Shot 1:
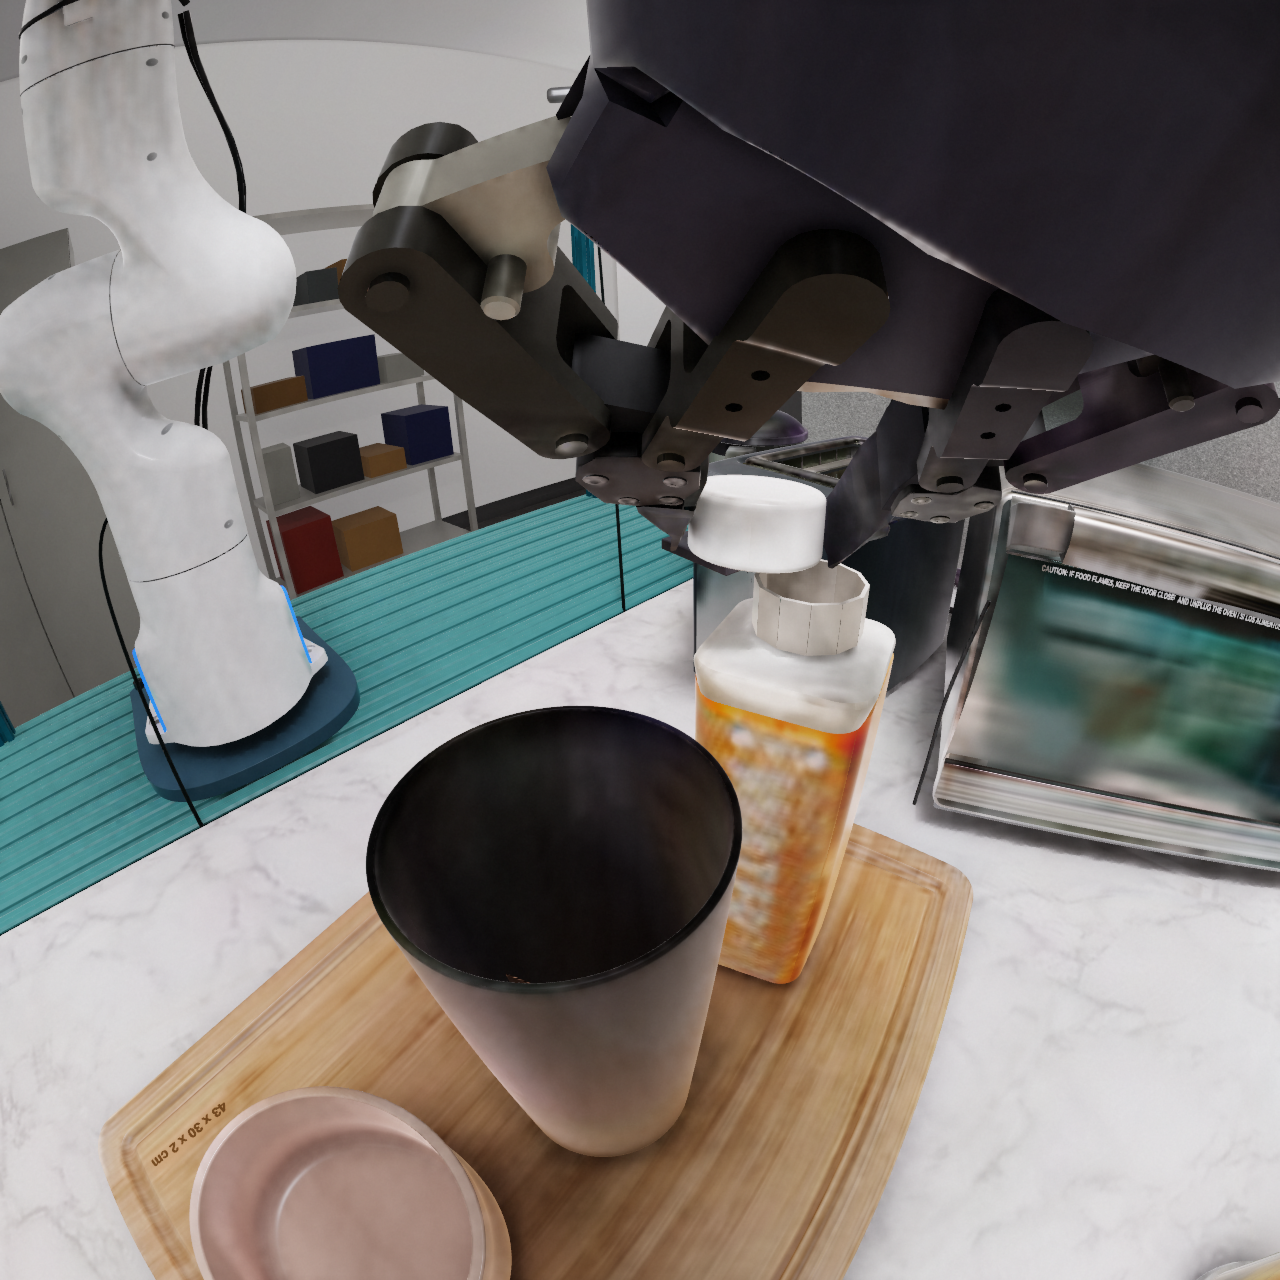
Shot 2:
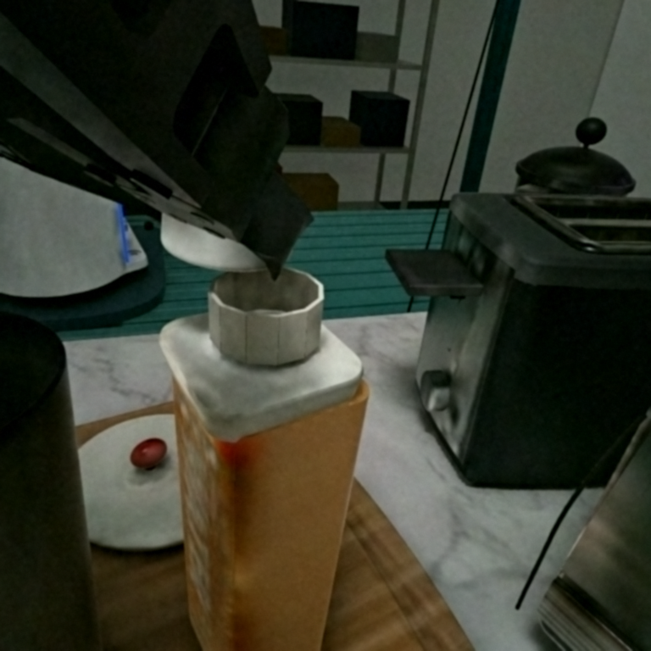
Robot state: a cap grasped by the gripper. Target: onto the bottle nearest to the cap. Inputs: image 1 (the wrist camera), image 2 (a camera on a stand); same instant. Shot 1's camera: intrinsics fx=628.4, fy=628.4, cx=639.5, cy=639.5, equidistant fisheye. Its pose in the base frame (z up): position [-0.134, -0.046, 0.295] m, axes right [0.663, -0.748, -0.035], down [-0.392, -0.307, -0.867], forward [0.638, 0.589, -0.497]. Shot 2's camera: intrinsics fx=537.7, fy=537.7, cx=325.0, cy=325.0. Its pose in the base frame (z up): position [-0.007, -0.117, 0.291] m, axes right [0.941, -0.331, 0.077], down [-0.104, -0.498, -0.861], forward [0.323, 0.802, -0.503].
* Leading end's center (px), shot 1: [754, 551]
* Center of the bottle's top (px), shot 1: [812, 579]
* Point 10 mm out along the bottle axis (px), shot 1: [814, 550]
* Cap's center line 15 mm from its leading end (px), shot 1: [758, 505]
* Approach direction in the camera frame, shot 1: [0.03, 0.87, 0.50]
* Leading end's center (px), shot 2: [228, 246]
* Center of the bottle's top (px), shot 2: [267, 288]
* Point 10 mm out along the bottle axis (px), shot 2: [267, 259]
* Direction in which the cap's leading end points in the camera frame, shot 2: [-0.16, 0.87, 0.47]
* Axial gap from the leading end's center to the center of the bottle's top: 8.2 mm
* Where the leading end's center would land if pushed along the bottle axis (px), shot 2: [228, 269]
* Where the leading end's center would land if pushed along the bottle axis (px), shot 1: [753, 575]
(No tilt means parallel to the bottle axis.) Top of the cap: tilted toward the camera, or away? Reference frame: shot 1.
Away
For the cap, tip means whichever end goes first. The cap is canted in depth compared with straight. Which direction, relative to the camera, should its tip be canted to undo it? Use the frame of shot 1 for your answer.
Away from the camera
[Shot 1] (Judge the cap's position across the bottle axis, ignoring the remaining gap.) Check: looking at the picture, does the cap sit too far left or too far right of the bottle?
Too far left
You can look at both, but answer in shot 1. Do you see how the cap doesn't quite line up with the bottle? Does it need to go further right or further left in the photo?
It needs to go further right.
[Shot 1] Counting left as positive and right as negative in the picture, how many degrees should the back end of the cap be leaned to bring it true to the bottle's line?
3°
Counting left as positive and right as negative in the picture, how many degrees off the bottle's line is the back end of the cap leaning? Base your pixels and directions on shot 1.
-3°
